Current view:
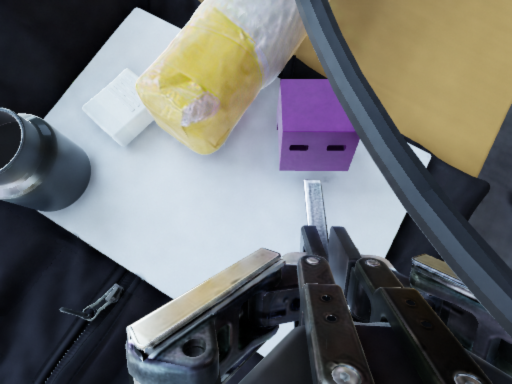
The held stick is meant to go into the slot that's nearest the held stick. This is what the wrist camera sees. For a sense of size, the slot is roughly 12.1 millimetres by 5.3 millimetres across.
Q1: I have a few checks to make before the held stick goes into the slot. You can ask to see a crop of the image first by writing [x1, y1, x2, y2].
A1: [230, 120, 360, 250]
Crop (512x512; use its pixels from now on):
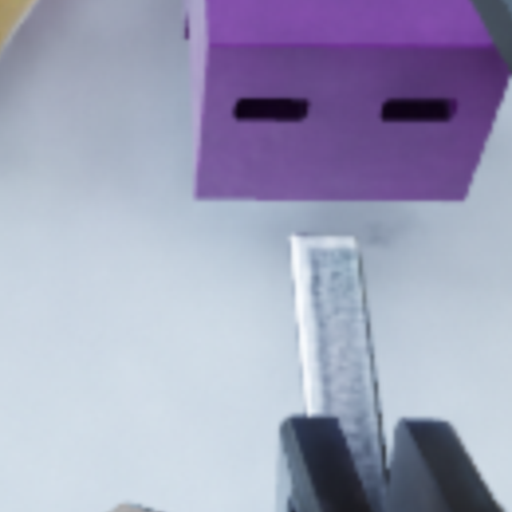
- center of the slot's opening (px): [271, 109]
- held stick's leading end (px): [323, 239]
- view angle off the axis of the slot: 49°
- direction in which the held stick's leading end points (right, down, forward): [0.01, -0.82, 0.57]
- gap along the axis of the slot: 24 mm
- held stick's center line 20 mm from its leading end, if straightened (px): [334, 351]
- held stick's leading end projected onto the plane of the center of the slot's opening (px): [311, 120]

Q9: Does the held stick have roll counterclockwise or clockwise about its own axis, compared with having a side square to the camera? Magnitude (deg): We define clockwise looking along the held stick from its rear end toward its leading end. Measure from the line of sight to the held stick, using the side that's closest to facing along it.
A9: 11° clockwise

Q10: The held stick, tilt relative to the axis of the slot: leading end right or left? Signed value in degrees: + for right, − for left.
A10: 0

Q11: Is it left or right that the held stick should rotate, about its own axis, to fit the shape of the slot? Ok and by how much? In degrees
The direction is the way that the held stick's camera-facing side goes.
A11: 0°

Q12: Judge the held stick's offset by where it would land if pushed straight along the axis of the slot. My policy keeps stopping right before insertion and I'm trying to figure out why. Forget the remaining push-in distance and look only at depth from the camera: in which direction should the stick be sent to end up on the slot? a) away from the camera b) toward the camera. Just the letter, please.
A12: b

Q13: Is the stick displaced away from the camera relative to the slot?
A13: Yes

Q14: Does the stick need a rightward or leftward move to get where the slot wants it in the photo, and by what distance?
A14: Leftward, 6 mm

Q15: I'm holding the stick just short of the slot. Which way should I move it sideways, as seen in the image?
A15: Left.
